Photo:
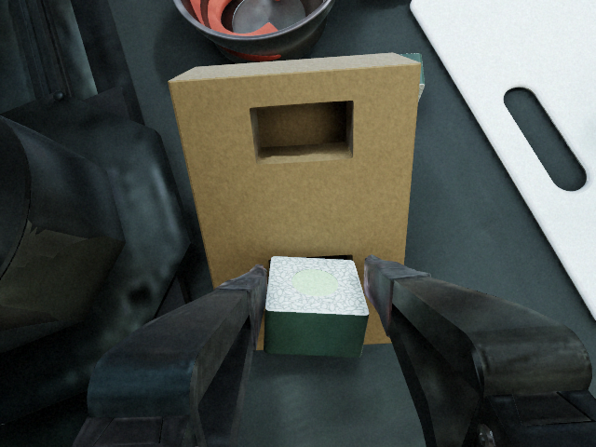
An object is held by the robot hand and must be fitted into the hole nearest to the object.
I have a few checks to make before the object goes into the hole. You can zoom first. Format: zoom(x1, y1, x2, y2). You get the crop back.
zoom(230, 240, 400, 410)
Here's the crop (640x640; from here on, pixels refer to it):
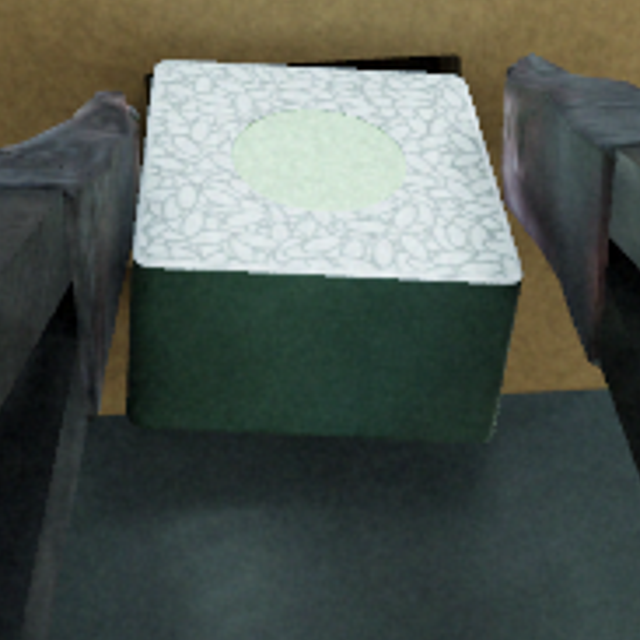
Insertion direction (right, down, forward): [-0.01, -0.48, 0.88]
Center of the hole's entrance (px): [306, 137]
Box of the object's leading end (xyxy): [149, 56, 464, 219]
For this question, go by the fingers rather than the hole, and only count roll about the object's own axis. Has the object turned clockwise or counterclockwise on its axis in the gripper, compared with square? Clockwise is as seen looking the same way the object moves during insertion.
Clockwise
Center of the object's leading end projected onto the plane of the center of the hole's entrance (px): [302, 127]
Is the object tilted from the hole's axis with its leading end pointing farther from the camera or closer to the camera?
Farther
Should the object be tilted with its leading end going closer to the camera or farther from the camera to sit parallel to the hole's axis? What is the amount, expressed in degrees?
3 degrees closer
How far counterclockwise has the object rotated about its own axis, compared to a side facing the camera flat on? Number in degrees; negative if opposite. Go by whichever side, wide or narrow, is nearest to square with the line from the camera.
-8
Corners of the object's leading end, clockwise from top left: [155, 56], [464, 73], [442, 219], [149, 204]
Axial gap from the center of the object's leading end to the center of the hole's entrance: 2.5 mm
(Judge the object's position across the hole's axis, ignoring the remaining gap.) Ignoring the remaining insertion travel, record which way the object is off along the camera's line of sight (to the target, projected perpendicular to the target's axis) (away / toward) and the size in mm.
Toward, 1.5 mm
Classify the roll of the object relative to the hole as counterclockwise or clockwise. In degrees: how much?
8 degrees clockwise
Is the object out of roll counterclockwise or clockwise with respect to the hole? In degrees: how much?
8 degrees clockwise
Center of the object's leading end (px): [303, 140]
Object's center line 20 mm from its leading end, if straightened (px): [310, 254]
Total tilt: 3 degrees
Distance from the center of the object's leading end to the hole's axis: 1.6 mm
